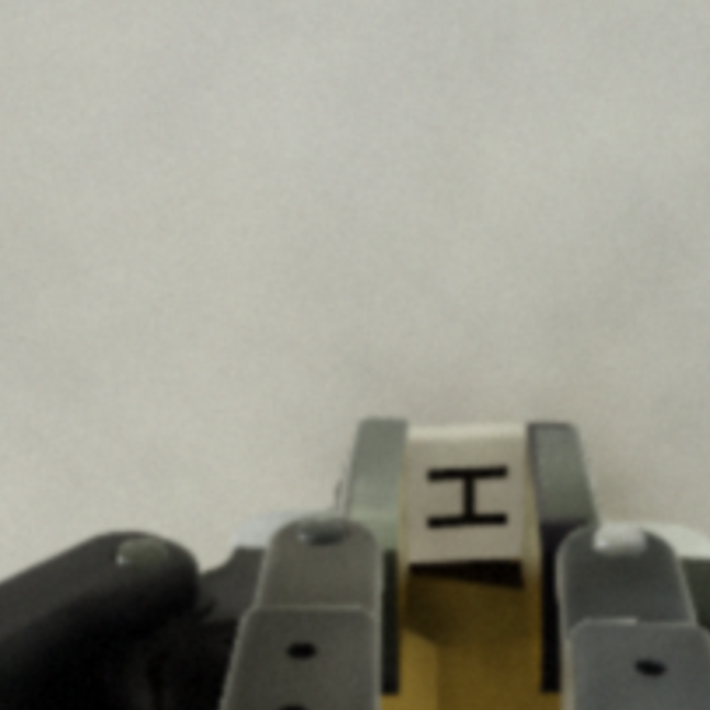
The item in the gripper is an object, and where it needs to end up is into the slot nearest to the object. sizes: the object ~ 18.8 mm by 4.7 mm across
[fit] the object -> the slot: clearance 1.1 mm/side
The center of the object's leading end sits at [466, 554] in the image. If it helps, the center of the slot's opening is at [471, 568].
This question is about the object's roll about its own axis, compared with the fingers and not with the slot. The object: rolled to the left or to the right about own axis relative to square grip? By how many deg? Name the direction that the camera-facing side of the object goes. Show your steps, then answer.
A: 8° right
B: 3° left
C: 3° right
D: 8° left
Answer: Across its leading end, its midline runs from [399, 558] to [533, 551]
Square in the fingers, that would run from [399, 553] to [534, 556]
So it's rolled about 8° to the right
Answer: A
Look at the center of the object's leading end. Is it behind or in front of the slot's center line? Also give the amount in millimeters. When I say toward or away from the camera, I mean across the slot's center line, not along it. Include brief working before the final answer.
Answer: Leading end at [466, 554], slot at [471, 568]
Gap along the axis ≈ 0.5 mm
Pushed straight in, it lands at [466, 557]
Its miss has a component of 10.4 px away from the viewer
Scale that way ≈ 3.49 px/mm
Offset = 10.4 / 3.49 = 3.0 mm
Answer: Behind, 3.0 mm
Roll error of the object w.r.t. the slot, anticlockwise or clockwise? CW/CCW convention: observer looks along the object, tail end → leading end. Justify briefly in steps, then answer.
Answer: Across its leading end, its midline runs from [399, 558] to [533, 551]
Matched to the slot, that would run from [401, 547] to [533, 562]
So it's rolled about 20° anticlockwise
Answer: Anticlockwise
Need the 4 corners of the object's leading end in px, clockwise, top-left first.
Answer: [398, 550], [529, 543], [536, 559], [401, 566]
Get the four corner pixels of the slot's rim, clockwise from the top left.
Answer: [403, 547], [551, 566], [543, 591], [390, 570]
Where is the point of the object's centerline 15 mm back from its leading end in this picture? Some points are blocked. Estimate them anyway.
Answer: [467, 456]
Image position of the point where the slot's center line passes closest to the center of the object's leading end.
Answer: [471, 565]
